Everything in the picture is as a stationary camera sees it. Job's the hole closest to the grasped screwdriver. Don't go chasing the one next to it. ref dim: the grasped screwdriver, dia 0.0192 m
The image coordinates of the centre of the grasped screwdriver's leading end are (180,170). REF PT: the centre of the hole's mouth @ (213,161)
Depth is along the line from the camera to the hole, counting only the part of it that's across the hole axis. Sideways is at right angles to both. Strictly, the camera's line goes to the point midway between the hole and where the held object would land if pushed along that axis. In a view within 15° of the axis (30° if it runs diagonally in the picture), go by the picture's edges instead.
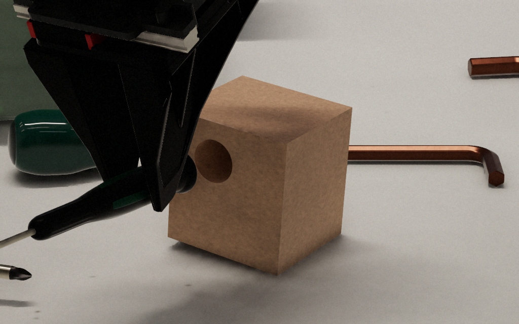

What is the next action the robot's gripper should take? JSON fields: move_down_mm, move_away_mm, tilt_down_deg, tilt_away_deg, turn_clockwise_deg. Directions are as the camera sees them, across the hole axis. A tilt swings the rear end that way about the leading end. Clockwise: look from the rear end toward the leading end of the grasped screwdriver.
{"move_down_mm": 3.2, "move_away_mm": 4.6, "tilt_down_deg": 3, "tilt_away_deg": 3, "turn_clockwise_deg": 0}
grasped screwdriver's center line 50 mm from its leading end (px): (109,199)
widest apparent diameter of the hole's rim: 46 px
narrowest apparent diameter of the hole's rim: 35 px
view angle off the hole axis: 40°
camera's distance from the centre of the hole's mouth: 73.5 cm
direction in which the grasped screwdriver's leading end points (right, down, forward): [0.53, -0.23, 0.81]
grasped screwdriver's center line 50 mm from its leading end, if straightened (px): (108,208)
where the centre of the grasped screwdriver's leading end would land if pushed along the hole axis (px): (216,151)
